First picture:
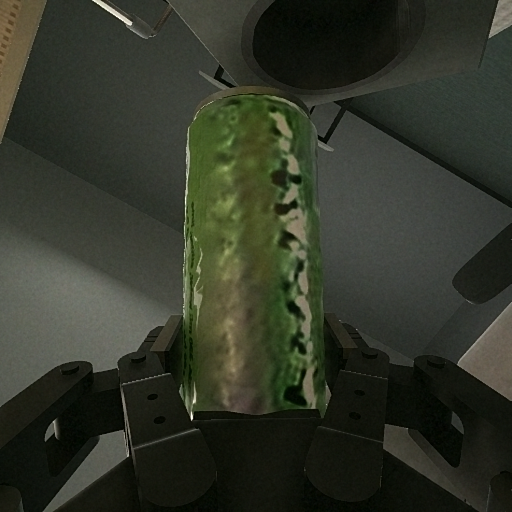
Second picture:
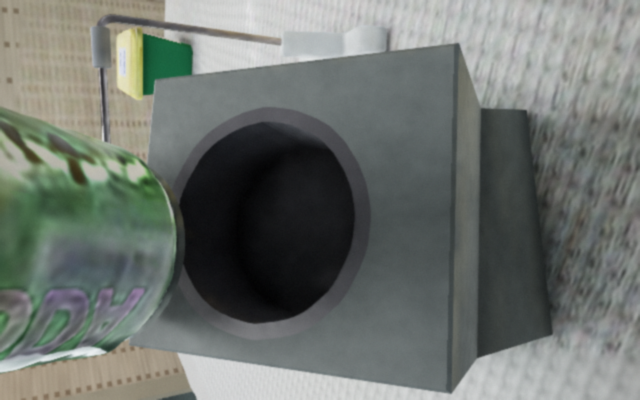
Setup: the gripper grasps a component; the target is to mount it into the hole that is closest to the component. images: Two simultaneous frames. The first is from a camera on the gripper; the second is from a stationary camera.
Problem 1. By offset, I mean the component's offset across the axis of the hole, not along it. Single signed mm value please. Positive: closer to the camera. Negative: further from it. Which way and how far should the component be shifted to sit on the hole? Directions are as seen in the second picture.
36.3

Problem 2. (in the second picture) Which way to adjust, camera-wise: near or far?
Near.

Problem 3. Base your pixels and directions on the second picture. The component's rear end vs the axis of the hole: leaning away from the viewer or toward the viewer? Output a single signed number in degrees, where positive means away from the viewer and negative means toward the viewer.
-1
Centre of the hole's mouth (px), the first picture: (328, 44)
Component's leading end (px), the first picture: (252, 121)
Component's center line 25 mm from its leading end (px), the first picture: (252, 175)
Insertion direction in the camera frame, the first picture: [0.01, -0.99, 0.12]
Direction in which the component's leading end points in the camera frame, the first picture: [-0.01, -0.99, 0.14]
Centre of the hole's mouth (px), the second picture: (258, 220)
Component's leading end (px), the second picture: (109, 248)
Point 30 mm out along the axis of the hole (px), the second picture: (194, 207)
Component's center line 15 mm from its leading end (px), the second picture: (65, 245)
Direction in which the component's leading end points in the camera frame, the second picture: [0.37, 0.15, 0.92]
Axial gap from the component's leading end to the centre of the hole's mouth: 18.1 mm
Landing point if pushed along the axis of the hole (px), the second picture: (154, 251)
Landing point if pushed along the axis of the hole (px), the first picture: (252, 84)
